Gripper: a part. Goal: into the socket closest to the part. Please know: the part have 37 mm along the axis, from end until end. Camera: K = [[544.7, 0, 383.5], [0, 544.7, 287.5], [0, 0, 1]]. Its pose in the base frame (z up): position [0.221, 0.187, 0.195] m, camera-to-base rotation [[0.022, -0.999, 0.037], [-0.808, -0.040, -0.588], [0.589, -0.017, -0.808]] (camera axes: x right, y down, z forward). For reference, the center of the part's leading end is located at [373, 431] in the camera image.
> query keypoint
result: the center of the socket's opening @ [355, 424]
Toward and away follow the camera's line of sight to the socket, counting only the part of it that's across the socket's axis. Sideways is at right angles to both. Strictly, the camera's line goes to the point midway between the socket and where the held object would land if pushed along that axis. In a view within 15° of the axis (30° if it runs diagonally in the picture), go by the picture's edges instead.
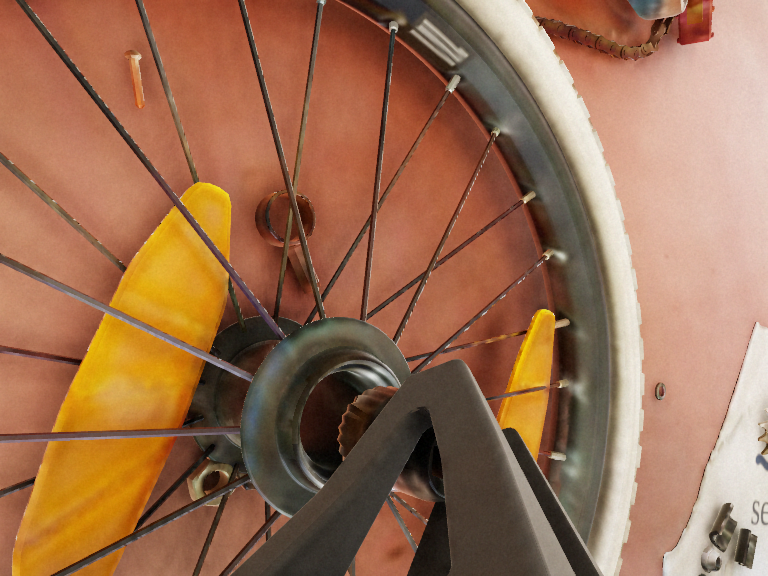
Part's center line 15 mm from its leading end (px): [410, 443]
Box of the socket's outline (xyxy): [300, 362, 403, 486]
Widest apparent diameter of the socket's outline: 126 px
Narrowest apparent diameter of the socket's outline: 99 px
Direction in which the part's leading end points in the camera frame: [-0.59, 0.03, 0.80]
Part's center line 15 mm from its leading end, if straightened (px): [410, 444]
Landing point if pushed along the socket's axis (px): [343, 421]
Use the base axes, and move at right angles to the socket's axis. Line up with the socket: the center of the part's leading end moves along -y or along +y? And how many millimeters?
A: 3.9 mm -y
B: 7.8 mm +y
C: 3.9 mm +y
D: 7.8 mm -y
A
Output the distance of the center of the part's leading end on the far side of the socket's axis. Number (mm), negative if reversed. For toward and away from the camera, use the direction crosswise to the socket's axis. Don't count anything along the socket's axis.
-4.0
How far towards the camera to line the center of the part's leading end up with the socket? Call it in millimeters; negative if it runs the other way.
-4.0
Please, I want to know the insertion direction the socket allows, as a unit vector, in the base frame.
[0.00, 0.00, -1.00]
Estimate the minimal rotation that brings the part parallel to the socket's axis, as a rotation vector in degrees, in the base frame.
[0, -1, 0]
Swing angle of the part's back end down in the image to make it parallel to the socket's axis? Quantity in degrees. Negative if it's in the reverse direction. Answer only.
1.0
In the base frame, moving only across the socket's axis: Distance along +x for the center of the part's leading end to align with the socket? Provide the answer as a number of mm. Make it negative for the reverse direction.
-1.1
